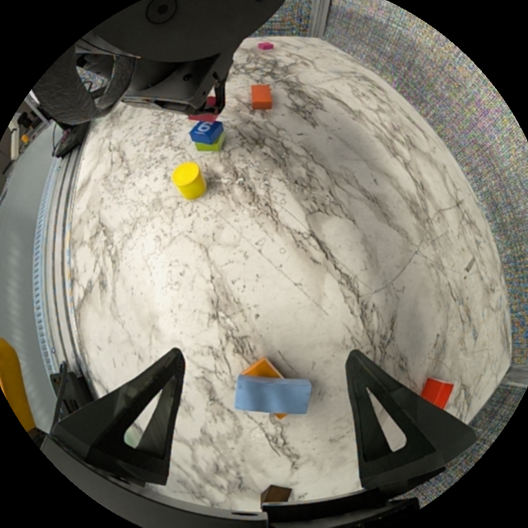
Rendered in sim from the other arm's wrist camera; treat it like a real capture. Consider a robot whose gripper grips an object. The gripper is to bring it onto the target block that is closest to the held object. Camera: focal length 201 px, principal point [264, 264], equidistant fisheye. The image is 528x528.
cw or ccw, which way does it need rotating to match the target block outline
cw

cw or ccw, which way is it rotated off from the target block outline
ccw

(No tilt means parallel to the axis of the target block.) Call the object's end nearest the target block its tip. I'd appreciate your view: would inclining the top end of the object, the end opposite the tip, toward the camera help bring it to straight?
No

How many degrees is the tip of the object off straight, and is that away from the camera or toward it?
5°, away from the camera

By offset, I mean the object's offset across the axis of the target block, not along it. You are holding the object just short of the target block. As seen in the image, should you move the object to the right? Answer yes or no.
No
